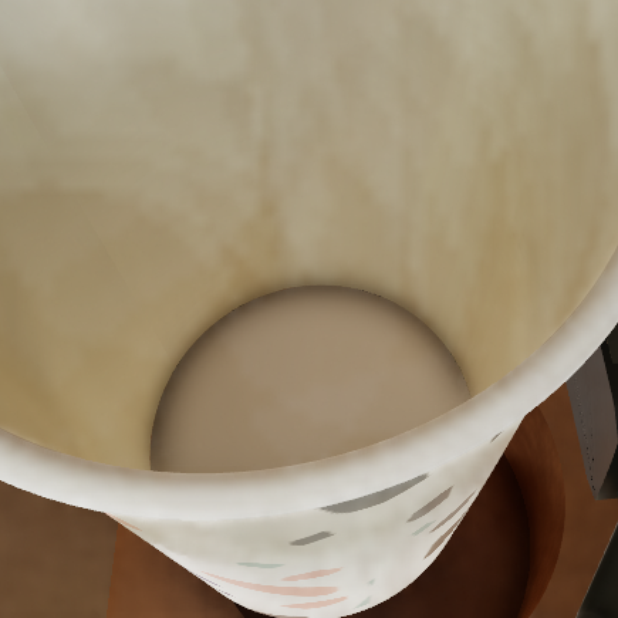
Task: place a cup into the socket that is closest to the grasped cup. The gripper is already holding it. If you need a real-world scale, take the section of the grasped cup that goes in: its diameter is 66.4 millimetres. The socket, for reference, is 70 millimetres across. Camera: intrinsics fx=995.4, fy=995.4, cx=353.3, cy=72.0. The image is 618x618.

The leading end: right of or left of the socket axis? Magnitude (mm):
Left, 14 mm
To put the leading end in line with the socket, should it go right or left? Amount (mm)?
Right, 14 mm
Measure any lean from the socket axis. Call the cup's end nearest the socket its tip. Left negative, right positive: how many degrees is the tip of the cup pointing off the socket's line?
5.9°
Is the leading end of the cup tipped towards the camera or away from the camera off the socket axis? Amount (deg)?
Away, 2.3°
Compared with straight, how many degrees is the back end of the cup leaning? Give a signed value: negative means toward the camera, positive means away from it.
-2.3°
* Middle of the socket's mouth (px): [384, 476]
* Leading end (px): [315, 444]
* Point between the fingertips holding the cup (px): [285, 174]
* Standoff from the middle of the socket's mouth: 6 mm
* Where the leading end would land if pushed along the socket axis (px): [313, 455]
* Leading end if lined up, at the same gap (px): [387, 465]
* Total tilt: 6.3°
